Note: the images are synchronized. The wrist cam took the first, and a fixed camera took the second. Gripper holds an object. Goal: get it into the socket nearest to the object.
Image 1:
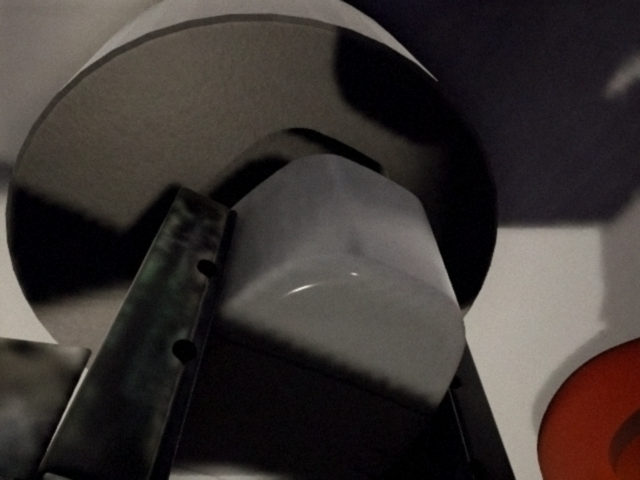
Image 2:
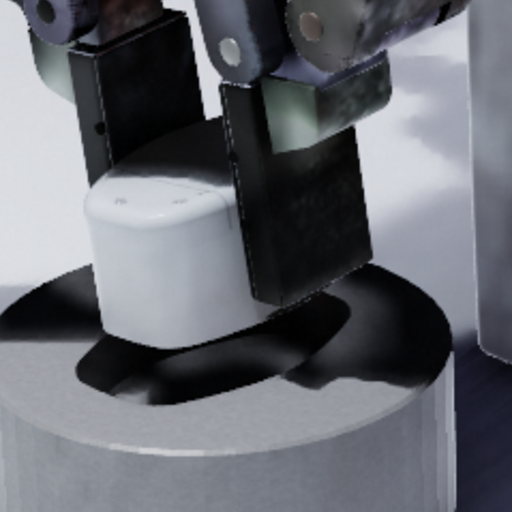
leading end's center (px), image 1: (289, 298)
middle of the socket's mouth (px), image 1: (266, 269)
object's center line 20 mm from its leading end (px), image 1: (284, 414)
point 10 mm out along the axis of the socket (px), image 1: (268, 311)
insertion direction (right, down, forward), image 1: [-0.11, -0.55, 0.83]
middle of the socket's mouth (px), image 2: (214, 340)
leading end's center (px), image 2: (233, 285)
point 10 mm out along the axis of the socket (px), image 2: (211, 284)
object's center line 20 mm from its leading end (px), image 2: (215, 171)
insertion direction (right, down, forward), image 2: [0.06, 0.92, 0.40]
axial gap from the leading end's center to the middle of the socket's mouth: 9.3 mm
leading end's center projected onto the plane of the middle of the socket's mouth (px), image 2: (235, 337)
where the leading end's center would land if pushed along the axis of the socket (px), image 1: (286, 260)
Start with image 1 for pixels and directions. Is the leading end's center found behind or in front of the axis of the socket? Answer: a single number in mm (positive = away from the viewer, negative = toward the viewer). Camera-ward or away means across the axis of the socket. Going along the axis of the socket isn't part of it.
-1.5
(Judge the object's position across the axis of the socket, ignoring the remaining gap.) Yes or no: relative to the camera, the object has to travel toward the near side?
No
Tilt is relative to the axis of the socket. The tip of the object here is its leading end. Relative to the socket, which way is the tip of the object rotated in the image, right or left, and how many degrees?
Right, 5 degrees
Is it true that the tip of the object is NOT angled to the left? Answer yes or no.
yes
